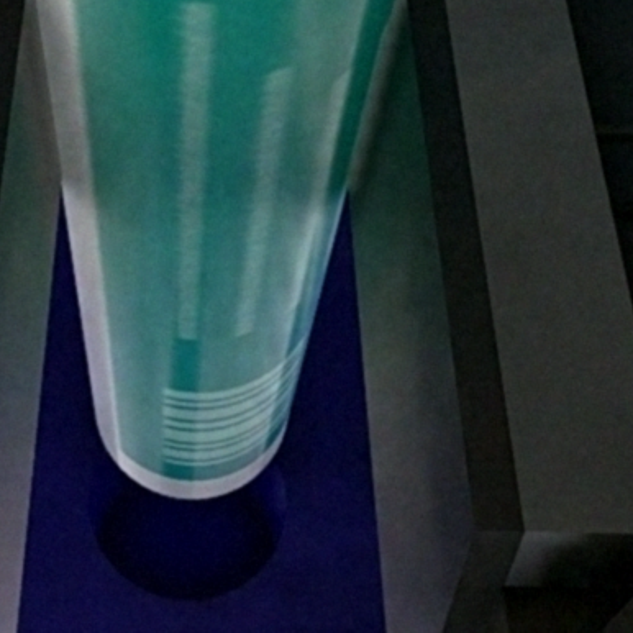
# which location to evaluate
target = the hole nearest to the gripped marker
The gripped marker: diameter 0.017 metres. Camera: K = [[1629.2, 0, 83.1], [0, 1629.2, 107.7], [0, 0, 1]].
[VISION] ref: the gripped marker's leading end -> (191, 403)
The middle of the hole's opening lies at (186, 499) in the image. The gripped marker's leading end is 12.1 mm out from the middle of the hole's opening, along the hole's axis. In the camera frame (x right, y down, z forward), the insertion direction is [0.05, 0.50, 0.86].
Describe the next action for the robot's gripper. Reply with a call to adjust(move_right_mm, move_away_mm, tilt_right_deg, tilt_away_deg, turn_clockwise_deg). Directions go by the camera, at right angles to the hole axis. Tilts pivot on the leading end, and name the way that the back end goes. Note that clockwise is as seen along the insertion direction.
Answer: adjust(-0.2, -4.9, 0, 5, 0)
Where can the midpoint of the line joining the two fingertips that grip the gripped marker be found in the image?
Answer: (210, 73)
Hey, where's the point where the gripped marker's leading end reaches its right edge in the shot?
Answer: (287, 407)
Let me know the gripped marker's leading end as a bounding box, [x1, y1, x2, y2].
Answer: [95, 312, 287, 500]
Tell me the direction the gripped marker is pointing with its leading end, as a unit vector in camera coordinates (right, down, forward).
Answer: [0.05, 0.43, 0.90]
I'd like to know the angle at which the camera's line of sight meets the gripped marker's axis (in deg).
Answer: 15 degrees
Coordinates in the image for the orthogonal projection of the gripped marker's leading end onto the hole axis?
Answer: (187, 458)
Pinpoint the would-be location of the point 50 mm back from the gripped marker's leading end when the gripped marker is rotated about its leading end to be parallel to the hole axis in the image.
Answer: (196, 123)
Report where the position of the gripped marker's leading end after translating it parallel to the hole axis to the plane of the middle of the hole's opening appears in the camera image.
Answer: (190, 448)
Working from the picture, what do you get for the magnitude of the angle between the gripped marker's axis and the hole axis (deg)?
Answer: 5 degrees
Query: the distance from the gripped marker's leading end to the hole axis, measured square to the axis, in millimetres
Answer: 4.9 mm
